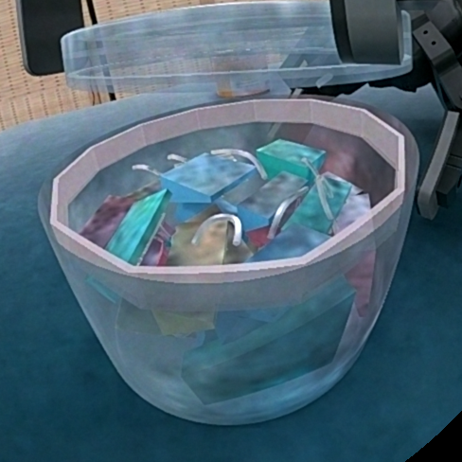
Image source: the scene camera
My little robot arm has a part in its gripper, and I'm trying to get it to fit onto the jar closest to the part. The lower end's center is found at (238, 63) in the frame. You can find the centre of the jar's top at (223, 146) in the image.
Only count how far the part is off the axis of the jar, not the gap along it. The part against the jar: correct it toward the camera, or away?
toward the camera
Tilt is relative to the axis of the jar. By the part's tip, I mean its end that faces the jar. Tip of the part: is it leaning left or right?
Left.
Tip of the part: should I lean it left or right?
Right.
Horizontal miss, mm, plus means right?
7.7 mm
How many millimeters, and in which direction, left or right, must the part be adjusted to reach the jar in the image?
7.7 mm, left
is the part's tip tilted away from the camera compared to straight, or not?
no
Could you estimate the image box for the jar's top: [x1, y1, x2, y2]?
[49, 99, 405, 274]
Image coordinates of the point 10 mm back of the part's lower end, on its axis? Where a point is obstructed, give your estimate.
(235, 30)
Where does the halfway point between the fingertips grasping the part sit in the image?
(146, 91)
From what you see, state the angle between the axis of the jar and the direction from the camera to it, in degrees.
69 deg
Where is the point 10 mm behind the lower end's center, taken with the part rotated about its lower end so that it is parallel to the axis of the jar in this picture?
(232, 31)
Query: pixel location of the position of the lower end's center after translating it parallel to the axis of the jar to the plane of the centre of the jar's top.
(247, 121)
